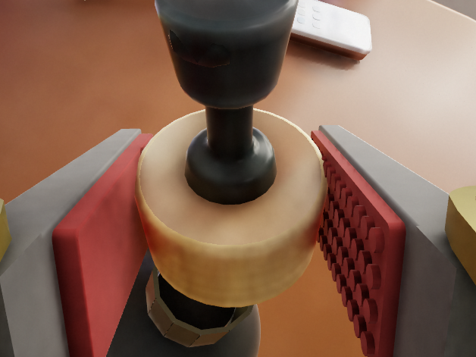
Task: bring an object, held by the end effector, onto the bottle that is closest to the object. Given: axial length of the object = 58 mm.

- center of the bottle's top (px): (206, 278)
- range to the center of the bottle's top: 13.7 cm
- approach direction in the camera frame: [-0.27, 0.48, 0.83]
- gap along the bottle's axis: 34.5 mm
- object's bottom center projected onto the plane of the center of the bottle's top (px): (200, 279)
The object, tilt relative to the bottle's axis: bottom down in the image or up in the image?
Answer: down
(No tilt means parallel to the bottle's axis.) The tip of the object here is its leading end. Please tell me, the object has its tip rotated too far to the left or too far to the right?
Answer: Too far to the right.
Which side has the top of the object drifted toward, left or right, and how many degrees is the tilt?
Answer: Left, 16°
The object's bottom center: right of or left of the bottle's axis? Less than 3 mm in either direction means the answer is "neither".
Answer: neither
